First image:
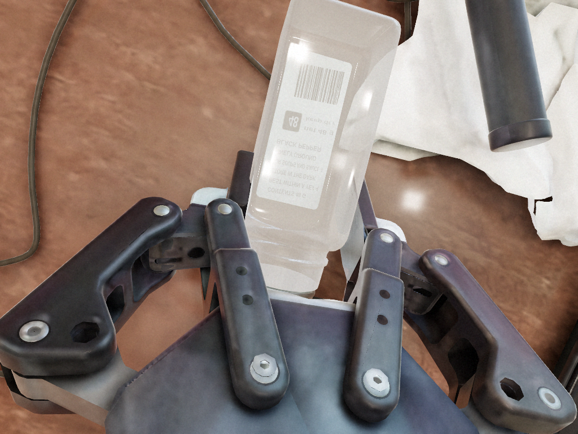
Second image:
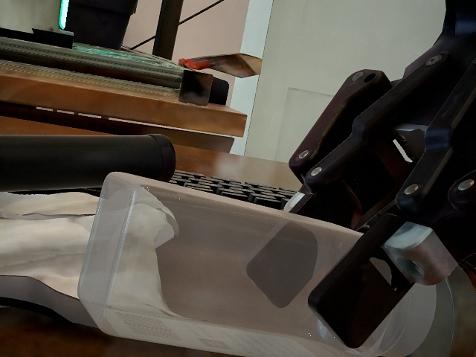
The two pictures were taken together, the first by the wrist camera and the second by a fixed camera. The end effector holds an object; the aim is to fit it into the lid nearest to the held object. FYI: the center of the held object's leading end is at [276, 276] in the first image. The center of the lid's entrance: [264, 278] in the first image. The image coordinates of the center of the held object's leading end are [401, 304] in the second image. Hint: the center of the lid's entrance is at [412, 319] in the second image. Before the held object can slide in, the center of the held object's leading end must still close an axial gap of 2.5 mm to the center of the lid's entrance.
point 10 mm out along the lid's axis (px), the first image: [270, 256]
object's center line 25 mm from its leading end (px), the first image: [290, 220]
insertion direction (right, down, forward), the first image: [-0.24, 0.97, -0.01]
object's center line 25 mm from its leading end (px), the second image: [340, 292]
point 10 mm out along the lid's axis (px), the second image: [387, 318]
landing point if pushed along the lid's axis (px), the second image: [407, 305]
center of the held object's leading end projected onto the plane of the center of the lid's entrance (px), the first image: [275, 282]

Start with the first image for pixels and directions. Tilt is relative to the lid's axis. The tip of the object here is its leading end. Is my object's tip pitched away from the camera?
Yes.

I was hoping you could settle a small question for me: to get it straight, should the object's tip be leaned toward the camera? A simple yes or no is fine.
Yes

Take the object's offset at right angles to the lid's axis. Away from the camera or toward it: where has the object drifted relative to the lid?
Toward it

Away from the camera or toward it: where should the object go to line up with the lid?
Away from it

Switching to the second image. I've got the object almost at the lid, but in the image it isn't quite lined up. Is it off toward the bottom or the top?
top

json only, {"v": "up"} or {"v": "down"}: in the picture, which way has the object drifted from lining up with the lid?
{"v": "up"}

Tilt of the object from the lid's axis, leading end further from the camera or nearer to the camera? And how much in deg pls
3° further

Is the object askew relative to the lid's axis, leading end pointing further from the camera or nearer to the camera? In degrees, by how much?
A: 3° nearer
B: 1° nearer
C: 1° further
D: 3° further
D
